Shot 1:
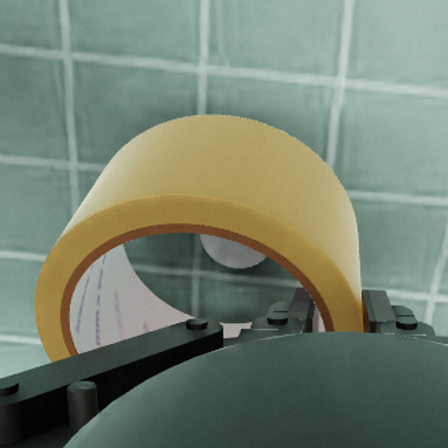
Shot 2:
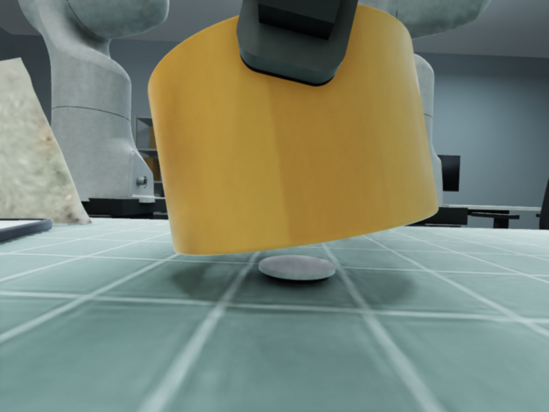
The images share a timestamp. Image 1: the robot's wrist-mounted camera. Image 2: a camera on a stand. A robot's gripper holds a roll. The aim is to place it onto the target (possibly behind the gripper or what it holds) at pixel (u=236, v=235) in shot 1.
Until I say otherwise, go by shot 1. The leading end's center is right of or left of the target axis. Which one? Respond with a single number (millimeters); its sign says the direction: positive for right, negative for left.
-4
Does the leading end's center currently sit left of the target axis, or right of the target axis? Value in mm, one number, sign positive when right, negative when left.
-4
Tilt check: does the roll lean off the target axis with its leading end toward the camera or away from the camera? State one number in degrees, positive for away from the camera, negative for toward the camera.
-11
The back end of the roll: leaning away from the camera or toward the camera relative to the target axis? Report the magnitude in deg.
11° away
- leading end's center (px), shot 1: (223, 242)
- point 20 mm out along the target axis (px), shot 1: (230, 256)
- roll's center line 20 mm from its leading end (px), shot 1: (215, 274)
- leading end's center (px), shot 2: (300, 227)
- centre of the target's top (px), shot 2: (296, 258)
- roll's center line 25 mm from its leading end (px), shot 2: (290, 164)
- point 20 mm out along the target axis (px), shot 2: (298, 205)
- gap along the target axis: 11 mm
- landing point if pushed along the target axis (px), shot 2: (299, 256)
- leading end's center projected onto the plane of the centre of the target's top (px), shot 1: (227, 231)
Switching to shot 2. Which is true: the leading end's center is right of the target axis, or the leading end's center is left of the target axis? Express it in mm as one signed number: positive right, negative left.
1
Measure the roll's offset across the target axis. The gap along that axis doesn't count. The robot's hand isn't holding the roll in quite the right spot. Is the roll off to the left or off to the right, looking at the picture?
It's off to the right.
